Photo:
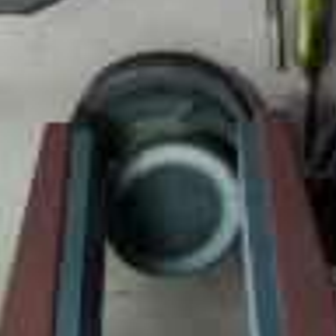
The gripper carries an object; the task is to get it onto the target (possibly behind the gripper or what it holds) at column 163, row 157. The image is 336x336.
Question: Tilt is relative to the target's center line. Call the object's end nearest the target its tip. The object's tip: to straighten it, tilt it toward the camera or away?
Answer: Toward, by 22°.
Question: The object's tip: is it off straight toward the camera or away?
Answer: Away, by 22°.
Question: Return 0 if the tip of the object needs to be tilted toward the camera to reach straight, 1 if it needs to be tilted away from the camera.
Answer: 0
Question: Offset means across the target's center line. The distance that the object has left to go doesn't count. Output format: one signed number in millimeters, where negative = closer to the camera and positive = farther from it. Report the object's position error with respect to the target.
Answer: 4.8
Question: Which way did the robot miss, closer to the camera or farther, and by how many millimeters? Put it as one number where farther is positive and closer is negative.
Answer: +4.8 mm
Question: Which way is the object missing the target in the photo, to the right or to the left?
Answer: It's missing it to the right.
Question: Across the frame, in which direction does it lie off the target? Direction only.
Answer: right
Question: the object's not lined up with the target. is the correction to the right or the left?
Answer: to the left
